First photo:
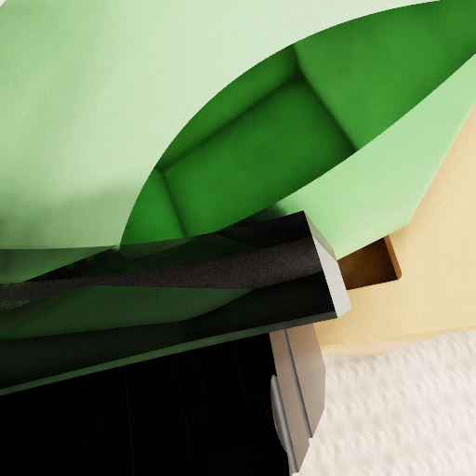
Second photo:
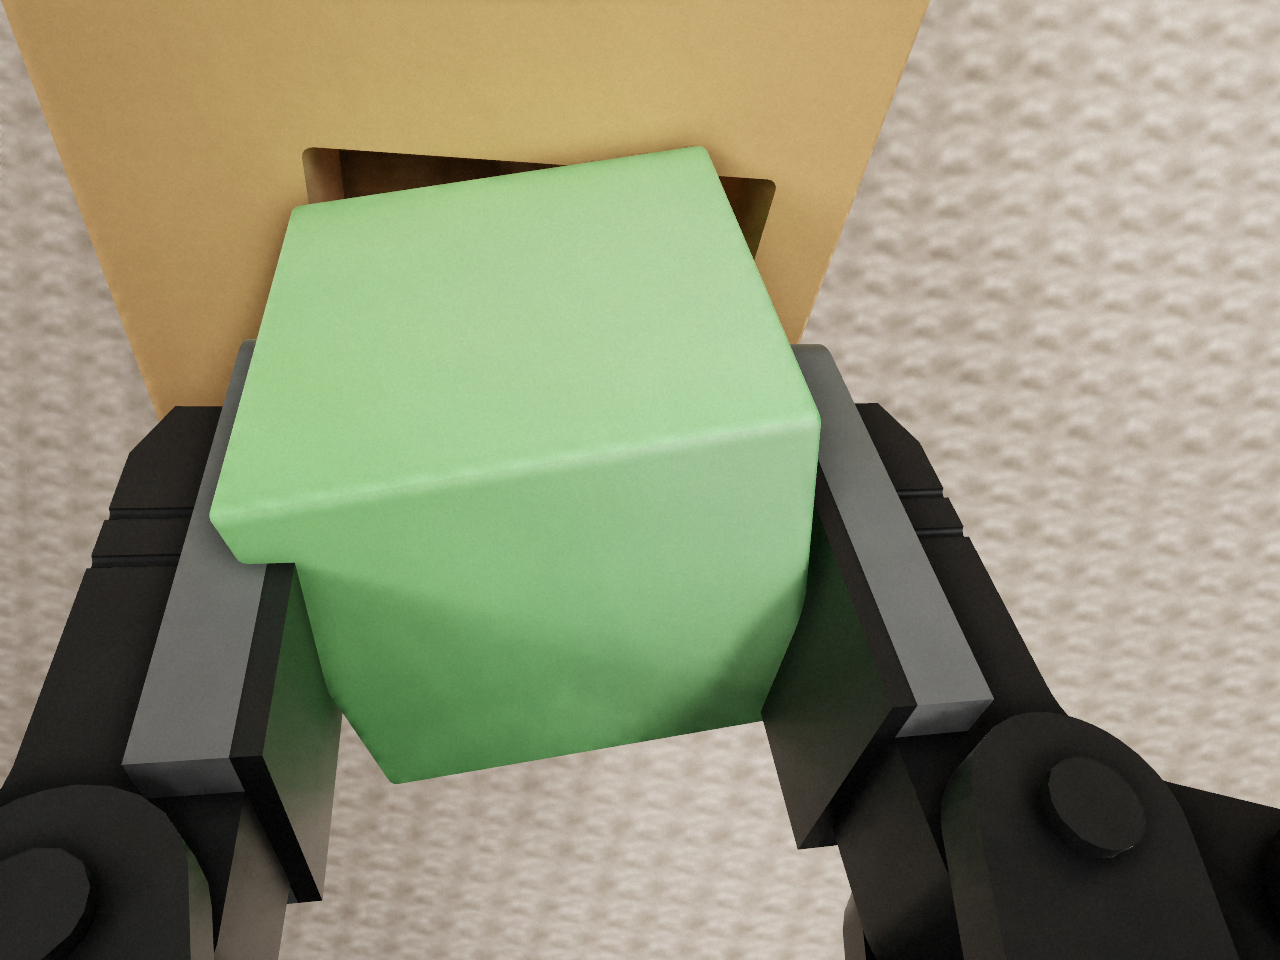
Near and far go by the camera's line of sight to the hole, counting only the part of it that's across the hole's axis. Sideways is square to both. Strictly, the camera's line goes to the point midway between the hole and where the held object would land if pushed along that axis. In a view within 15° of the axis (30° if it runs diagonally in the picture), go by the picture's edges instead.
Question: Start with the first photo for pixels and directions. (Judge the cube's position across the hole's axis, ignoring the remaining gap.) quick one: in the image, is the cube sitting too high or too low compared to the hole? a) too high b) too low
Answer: a

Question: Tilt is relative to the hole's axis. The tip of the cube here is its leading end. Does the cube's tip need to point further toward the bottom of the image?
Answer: No

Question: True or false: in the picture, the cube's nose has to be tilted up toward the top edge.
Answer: True

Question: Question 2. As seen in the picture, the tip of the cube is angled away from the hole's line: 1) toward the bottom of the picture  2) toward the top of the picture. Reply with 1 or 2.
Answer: 1

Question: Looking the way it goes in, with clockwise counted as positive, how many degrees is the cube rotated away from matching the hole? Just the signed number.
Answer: -13

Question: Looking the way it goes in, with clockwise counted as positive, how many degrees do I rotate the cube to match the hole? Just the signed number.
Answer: +13

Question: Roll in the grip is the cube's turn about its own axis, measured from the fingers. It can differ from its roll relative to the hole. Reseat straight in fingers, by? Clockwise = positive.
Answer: +12°

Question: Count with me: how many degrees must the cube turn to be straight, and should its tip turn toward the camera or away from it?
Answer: 2 degrees, toward the camera.

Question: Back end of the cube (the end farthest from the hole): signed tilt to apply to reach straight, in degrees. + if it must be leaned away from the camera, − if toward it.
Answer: 2°

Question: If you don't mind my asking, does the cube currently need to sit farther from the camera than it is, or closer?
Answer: farther
